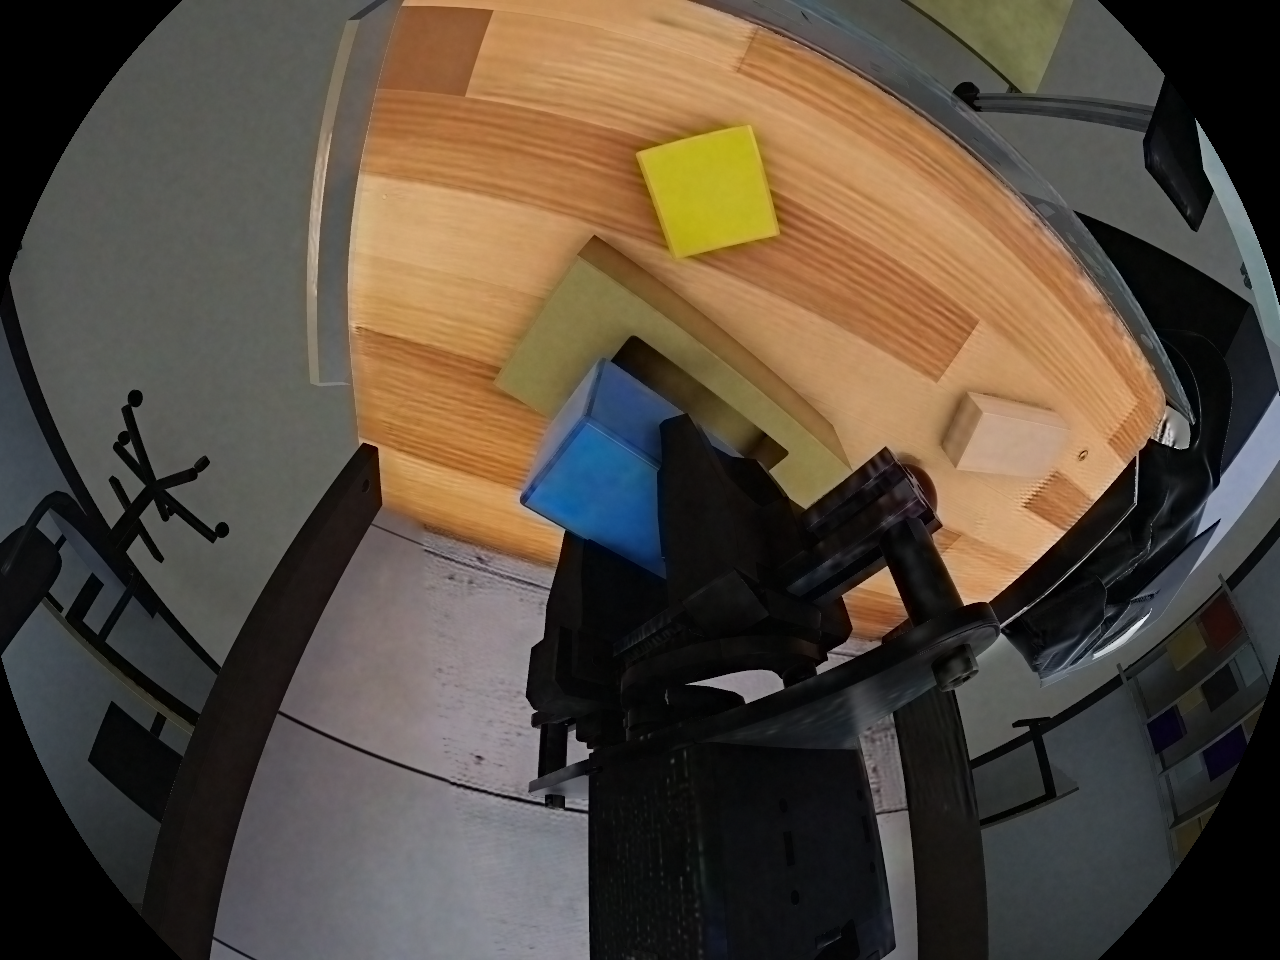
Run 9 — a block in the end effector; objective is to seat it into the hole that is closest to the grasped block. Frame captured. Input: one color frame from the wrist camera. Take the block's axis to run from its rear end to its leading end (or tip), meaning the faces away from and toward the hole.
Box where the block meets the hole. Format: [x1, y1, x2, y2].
[430, 200, 920, 690]
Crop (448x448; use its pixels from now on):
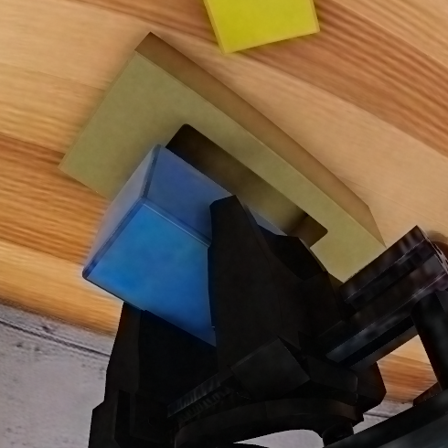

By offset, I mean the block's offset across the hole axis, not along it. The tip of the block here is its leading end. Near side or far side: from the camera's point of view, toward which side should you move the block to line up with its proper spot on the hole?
Far side

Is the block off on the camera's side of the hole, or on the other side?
the camera's side

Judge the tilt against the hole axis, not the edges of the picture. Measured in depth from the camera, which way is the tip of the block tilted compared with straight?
Away from the camera

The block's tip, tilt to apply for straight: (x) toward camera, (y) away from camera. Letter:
x

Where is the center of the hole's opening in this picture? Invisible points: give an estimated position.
(233, 210)

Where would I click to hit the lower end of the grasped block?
(215, 234)

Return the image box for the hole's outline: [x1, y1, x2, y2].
[129, 122, 330, 280]

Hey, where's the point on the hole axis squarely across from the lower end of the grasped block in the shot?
(234, 248)

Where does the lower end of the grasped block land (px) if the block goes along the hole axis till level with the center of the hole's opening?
(216, 197)
